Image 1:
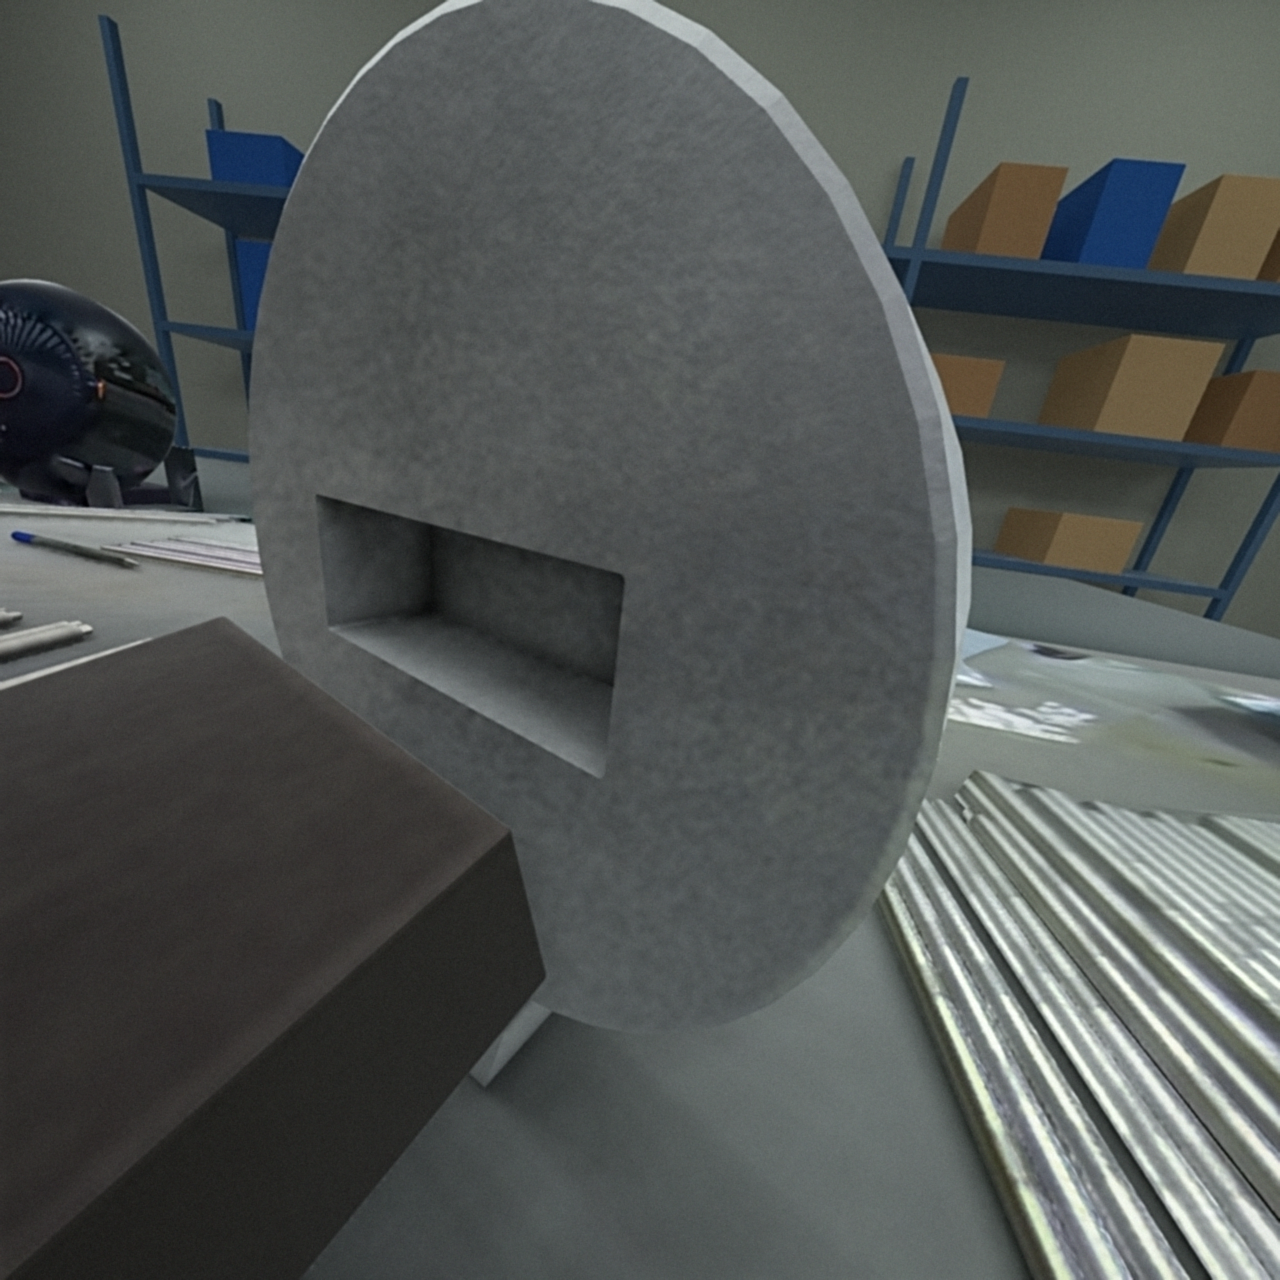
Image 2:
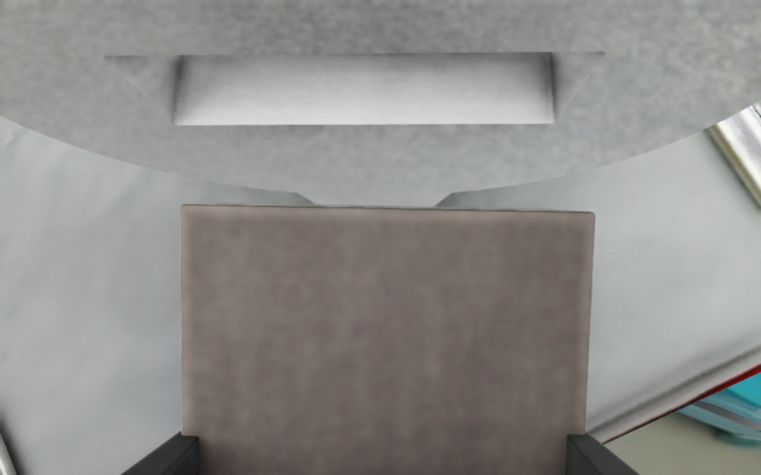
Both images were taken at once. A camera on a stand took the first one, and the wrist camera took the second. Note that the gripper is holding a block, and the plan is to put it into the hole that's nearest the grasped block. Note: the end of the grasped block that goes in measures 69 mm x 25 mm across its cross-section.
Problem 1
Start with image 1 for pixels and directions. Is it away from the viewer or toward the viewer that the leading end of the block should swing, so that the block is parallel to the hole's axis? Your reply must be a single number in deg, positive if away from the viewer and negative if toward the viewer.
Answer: 8

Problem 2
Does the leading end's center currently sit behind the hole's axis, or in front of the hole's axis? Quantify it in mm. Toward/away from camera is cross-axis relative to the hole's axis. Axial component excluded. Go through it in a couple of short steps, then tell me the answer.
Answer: Image 1: leading end at (358, 762), hole at (432, 610)
Image 2: leading end at (386, 206), hole at (357, 94)
Let g be the gap along the axis, d the offset away from image 1's camera, and s the offset downward in image 1
s ≈ 17.9 mm
In image 1 it looks 13.2 mm out along the axis: 0.86 g + 0.51 d - 0.07 s = 13.2
In image 2 it looks 5.9 mm across the axis (right is positive): -0.85 d + 0.53 s = 5.9
Solving: g = 14.3 mm, d = 4.2 mm
Answer: Behind, 4.2 mm

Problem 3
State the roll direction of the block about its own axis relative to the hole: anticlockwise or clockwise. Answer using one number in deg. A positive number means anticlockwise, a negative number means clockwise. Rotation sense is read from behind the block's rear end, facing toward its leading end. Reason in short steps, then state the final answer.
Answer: Across its leading end, its midline runs from (325, 687) to (385, 824)
Matched to the hole, that would run from (324, 687) to (386, 824)
So it's rolled about 1° clockwise
Answer: -1

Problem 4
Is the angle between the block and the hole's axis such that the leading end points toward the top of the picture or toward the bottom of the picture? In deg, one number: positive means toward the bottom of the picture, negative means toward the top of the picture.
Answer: -12
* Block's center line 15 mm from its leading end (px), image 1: (228, 841)
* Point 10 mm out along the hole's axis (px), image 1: (364, 622)
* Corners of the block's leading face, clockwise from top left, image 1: (224, 613), (514, 827), (550, 976), (287, 733)
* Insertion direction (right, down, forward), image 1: [0.57, -0.21, 0.79]
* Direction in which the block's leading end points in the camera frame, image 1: [0.60, -0.43, 0.68]
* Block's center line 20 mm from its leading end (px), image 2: (384, 311)
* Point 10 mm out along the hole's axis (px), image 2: (356, 153)
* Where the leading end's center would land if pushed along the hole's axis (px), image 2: (387, 134)
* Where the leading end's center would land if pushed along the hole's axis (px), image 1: (451, 726)
